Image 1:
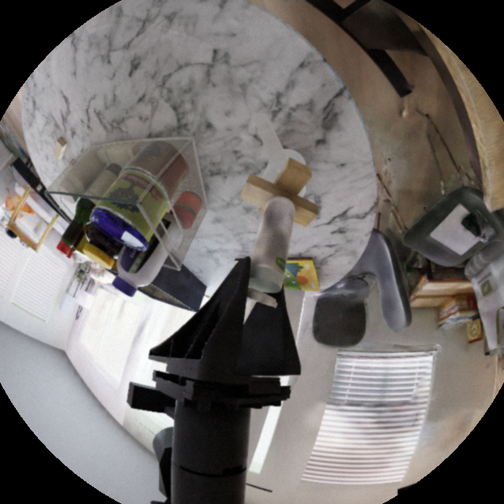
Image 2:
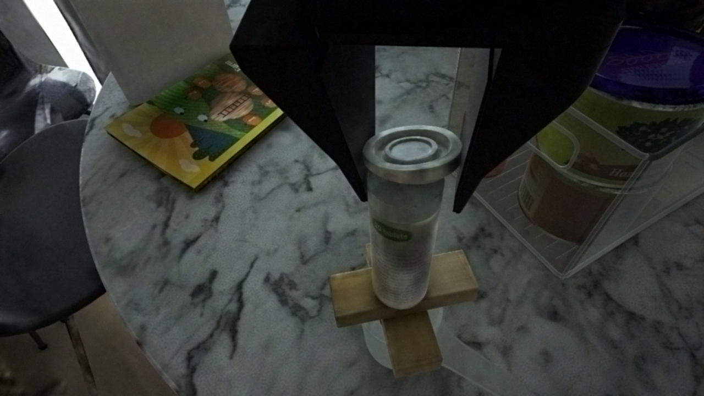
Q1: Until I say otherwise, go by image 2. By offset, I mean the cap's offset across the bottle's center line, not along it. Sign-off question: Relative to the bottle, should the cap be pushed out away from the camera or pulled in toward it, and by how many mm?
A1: In toward the camera, 3.3 mm
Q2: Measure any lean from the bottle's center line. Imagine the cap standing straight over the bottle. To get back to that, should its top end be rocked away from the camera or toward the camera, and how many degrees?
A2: Toward the camera, 13 degrees.
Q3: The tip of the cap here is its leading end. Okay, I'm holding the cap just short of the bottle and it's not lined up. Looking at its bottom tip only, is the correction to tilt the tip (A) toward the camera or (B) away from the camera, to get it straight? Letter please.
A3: B
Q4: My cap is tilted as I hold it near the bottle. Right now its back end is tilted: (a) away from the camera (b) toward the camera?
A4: a
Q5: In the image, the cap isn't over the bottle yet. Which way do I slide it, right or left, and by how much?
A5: Left, 1.8 mm
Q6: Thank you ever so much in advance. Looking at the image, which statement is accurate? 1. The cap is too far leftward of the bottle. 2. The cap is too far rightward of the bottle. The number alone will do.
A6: 2
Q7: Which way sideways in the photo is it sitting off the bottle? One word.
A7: right
